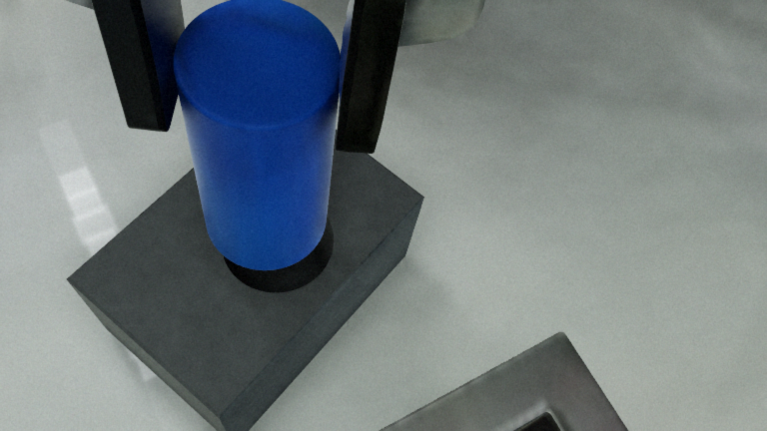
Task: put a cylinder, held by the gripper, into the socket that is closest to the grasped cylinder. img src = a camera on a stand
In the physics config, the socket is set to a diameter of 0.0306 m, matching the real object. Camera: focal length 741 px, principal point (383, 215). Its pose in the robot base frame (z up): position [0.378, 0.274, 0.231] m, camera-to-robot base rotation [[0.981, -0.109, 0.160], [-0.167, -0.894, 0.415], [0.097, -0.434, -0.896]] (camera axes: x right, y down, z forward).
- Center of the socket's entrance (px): (277, 239)
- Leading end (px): (266, 216)
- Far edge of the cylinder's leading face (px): (262, 165)
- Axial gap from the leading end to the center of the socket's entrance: 19.2 mm
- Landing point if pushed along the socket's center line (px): (269, 247)
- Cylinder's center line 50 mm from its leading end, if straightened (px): (254, 101)
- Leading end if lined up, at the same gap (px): (275, 208)
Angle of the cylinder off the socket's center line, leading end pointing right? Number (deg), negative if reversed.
-2
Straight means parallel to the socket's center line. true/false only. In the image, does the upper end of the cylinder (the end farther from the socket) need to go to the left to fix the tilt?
true
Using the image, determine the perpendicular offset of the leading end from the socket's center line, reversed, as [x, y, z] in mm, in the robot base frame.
[2.4, 1.9, 0.0]
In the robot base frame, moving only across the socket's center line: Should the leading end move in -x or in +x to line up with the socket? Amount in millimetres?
+x, 2.4 mm
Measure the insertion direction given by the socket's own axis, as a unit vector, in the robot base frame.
[0.00, 0.00, -1.00]
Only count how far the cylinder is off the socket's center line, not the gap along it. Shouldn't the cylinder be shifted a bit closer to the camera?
No
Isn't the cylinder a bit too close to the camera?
Yes
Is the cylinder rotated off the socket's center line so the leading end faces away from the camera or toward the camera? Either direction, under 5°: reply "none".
none
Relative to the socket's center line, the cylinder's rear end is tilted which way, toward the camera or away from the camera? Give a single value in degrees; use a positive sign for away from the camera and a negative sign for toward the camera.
2
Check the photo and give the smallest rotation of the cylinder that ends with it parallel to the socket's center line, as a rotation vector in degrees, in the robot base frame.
[2, -2, 0]
